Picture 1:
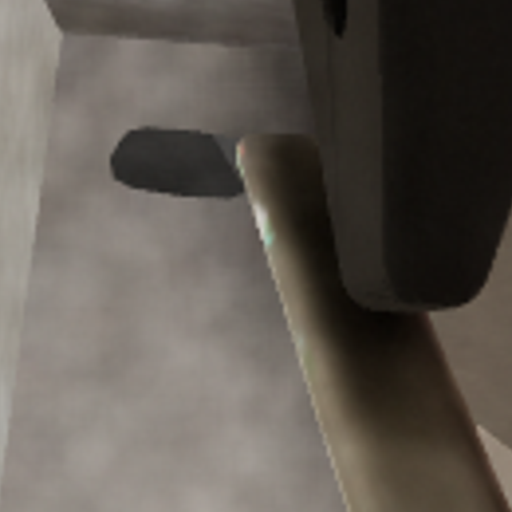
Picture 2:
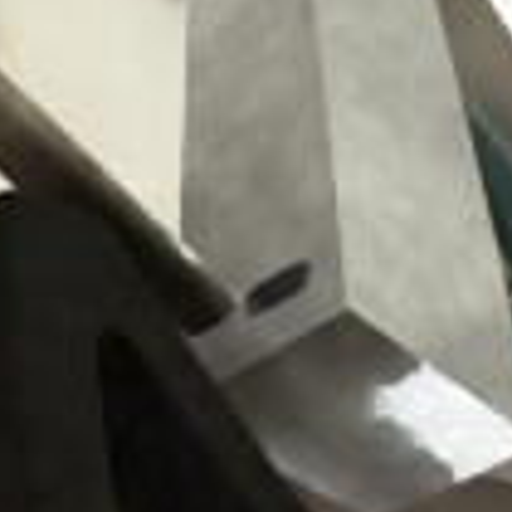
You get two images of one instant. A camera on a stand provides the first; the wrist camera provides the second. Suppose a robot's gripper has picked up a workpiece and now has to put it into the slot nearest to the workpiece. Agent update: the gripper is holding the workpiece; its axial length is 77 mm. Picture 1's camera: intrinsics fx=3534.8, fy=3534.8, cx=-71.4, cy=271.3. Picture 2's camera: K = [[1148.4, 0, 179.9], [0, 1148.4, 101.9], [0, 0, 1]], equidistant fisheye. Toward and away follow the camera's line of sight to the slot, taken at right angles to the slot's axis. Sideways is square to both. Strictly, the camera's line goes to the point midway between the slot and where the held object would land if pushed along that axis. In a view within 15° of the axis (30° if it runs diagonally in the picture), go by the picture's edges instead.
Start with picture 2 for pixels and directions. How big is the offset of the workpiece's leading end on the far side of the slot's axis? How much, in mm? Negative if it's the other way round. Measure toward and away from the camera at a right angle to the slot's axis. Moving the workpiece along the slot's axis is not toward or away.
1.9
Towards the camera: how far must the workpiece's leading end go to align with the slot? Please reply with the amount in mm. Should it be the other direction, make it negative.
1.9
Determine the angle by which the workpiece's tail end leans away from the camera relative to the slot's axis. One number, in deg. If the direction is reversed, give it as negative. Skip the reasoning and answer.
13.6
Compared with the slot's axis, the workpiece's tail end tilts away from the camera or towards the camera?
away
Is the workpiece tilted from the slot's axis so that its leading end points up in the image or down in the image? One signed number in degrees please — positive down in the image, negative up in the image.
6.1
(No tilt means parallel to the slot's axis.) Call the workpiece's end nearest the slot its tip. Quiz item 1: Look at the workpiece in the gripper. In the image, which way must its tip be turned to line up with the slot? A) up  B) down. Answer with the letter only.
A
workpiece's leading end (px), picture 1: (294, 144)
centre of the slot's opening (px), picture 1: (184, 163)
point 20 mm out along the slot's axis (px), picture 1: (250, 282)
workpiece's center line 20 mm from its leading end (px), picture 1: (376, 342)
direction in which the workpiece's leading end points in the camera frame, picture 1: [-0.15, -0.59, 0.80]
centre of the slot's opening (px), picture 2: (277, 288)
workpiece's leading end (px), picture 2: (220, 323)
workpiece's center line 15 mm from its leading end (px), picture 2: (112, 232)
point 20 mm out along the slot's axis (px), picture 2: (136, 189)
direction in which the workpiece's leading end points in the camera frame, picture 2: [0.73, 0.66, 0.20]
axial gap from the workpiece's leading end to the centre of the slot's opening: 2.2 mm
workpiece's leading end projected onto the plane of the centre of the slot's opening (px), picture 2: (234, 333)
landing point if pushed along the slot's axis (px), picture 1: (286, 133)
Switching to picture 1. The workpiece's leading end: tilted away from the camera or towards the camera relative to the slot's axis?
towards
